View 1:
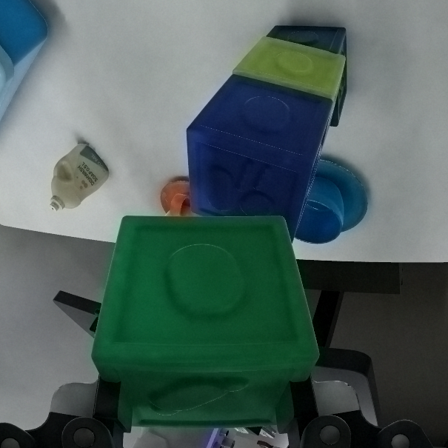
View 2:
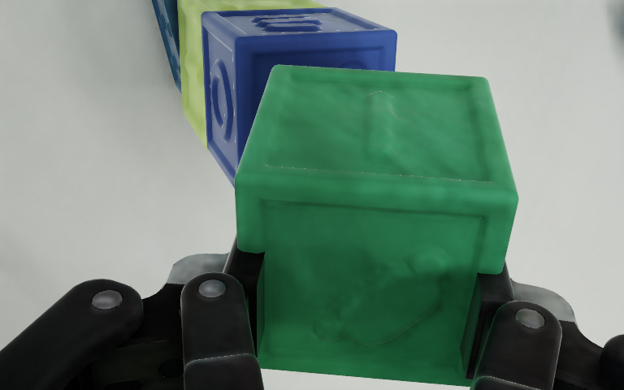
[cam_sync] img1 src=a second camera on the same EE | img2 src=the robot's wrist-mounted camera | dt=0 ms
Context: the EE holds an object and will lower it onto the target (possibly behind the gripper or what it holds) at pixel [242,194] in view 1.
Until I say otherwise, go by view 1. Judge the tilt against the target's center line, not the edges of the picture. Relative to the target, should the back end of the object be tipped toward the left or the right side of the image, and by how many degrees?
Toward the left side, 21 degrees
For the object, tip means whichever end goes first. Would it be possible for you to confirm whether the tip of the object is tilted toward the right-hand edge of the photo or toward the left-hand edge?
It is tilted toward the left-hand edge.
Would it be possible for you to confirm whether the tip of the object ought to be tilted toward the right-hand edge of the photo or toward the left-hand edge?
It ought to be tilted toward the right-hand edge.
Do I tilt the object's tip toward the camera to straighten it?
Yes.
